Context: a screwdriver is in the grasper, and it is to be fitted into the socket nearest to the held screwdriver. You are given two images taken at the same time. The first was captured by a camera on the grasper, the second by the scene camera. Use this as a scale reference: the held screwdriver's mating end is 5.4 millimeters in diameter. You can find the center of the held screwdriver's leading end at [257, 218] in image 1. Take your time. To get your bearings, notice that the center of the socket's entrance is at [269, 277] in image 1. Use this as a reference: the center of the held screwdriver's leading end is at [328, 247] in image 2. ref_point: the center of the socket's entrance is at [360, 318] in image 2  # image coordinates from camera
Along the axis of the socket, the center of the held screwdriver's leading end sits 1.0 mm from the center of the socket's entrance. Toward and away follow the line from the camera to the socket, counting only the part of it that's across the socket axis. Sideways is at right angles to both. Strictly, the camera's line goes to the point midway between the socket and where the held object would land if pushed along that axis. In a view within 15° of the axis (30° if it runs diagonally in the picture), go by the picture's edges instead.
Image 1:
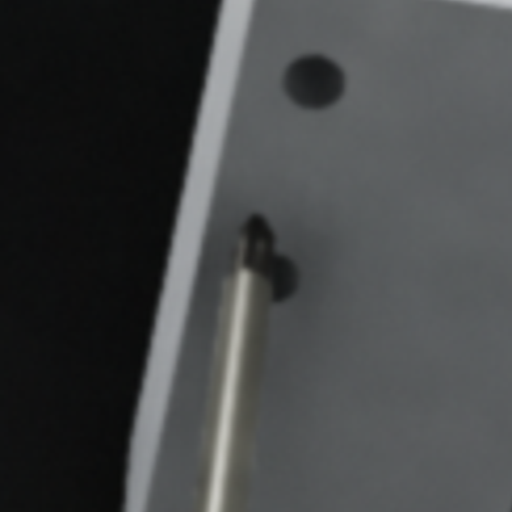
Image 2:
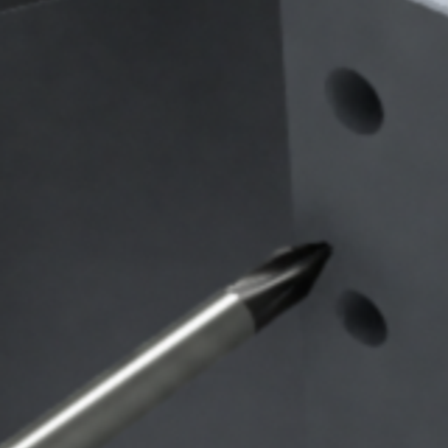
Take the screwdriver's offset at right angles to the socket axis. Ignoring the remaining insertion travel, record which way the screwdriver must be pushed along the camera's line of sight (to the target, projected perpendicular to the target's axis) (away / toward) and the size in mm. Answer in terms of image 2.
Away, 5 mm

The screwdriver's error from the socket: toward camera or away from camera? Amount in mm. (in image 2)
Toward camera, 5 mm.

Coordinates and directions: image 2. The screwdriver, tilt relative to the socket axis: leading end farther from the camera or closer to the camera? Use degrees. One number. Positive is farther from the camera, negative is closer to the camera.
-2

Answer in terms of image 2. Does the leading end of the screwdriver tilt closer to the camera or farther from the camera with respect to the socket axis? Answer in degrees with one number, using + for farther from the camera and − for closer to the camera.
-2

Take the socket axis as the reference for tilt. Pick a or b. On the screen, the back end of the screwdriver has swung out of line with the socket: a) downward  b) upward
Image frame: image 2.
b

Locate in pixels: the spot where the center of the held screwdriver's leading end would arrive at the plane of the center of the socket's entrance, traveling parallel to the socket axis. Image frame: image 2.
[335, 242]

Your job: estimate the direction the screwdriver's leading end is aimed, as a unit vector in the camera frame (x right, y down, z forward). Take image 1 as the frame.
[0.11, -0.38, 0.92]

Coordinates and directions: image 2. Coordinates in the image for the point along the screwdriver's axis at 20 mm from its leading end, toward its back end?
[180, 352]

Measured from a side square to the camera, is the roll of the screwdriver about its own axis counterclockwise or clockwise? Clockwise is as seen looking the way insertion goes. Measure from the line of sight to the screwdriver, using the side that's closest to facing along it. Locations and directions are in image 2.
Counterclockwise

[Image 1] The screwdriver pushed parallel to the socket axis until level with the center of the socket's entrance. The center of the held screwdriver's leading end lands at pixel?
[257, 212]

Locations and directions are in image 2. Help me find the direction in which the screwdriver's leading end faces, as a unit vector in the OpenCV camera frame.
[0.64, -0.53, 0.56]

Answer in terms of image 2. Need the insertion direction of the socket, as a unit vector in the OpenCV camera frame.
[0.59, -0.56, 0.58]

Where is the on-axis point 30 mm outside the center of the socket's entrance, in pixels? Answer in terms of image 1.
[265, 461]

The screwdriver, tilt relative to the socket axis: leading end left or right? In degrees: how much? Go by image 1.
4° right

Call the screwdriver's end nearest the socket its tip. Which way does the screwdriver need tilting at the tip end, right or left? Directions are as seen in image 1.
Left
